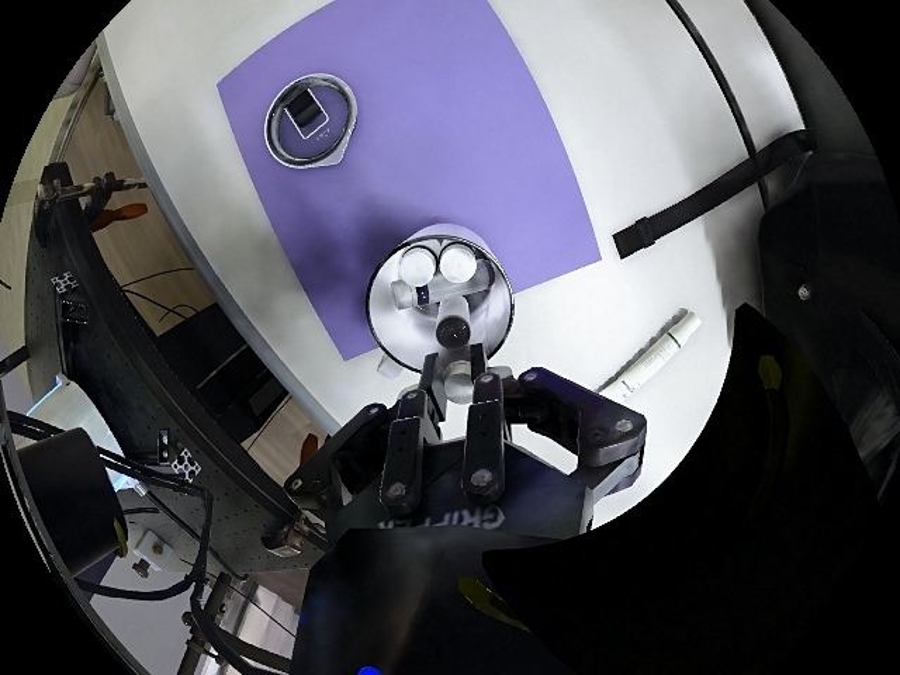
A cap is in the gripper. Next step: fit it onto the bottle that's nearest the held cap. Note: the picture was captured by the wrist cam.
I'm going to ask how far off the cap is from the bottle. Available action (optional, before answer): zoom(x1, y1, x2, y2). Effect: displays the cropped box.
zoom(380, 300, 530, 450)
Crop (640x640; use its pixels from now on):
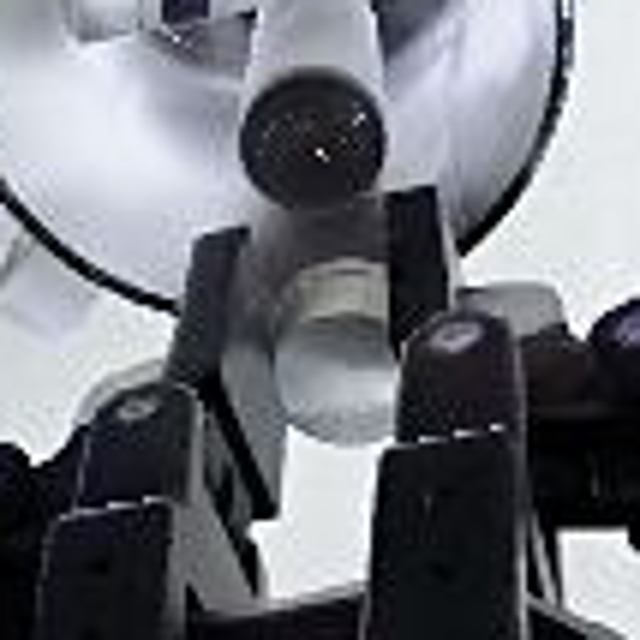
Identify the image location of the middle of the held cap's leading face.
(349, 327)
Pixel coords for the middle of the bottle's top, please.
(311, 170)
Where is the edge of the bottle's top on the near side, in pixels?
(311, 120)
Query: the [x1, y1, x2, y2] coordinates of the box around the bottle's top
[259, 121, 363, 217]
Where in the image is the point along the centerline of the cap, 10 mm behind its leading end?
(349, 368)
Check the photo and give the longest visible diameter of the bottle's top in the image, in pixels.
105 px
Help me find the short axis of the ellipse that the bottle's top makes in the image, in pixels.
94 px
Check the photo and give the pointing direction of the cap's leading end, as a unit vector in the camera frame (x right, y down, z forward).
[0.03, -0.42, 0.91]
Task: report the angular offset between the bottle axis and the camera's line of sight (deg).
24°
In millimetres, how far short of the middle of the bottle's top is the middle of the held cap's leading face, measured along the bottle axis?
29.4 mm
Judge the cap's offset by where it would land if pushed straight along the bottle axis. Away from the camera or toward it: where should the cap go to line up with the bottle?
Toward it
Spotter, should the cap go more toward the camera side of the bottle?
Yes
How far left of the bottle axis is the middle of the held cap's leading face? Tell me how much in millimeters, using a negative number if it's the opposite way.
-5.6
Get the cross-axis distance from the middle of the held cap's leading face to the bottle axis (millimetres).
11.7 mm
